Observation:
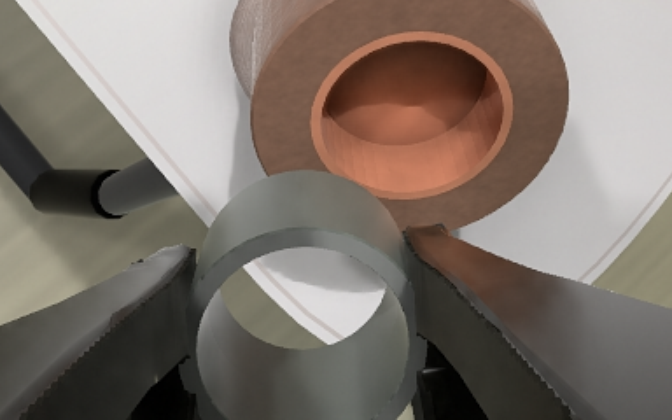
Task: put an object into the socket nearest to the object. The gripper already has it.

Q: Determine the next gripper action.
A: Tilt the object's back end 23° away from the viewer, pivoting on its leading end. Shift the object 18.1 mm to the right and 2.9 mm away from the viewer. Then push it straight in.

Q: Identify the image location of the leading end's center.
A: (304, 268)

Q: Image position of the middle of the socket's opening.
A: (412, 120)

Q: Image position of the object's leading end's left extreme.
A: (201, 284)

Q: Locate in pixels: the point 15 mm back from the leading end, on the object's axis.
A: (304, 319)

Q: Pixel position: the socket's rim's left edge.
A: (321, 133)

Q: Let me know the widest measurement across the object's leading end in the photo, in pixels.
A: 206

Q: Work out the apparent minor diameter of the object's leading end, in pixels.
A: 193

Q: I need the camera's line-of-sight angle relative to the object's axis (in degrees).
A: 22

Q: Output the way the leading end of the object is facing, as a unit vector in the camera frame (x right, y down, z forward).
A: [-0.10, -0.16, 0.98]

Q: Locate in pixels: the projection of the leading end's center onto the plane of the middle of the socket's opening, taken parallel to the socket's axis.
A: (297, 121)

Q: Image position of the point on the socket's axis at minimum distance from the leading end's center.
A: (446, 263)
